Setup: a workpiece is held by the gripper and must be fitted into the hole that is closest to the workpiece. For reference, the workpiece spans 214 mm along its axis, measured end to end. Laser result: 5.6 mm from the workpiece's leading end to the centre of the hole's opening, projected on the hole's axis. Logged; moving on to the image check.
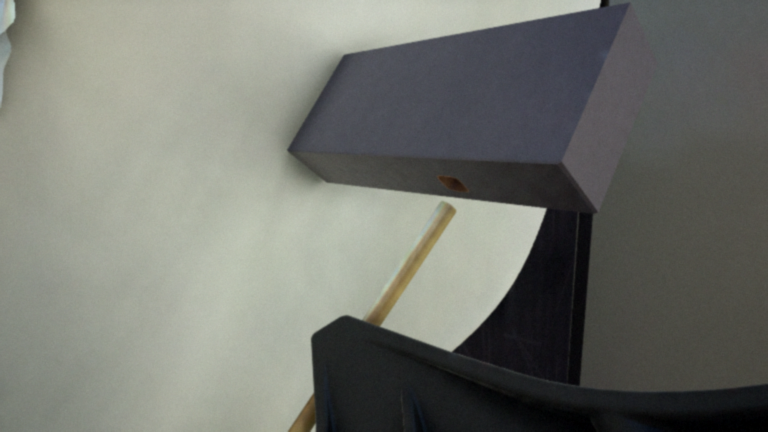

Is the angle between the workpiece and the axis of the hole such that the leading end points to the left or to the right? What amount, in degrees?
7° right

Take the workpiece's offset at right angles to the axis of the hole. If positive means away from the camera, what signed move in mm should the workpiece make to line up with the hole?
-2 mm

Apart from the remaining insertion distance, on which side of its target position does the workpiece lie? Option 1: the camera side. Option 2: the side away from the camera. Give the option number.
2

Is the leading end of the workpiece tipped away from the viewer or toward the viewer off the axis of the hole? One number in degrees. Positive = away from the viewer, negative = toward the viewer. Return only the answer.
-5

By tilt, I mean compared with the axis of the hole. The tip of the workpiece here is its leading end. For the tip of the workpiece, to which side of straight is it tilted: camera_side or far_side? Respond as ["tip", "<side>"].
["tip", "camera_side"]
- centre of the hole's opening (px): [452, 184]
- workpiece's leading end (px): [449, 205]
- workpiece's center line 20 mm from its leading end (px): [409, 265]
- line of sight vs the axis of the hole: 69°
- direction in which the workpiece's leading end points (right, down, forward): [0.56, -0.81, 0.16]
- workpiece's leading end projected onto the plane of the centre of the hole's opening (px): [457, 188]
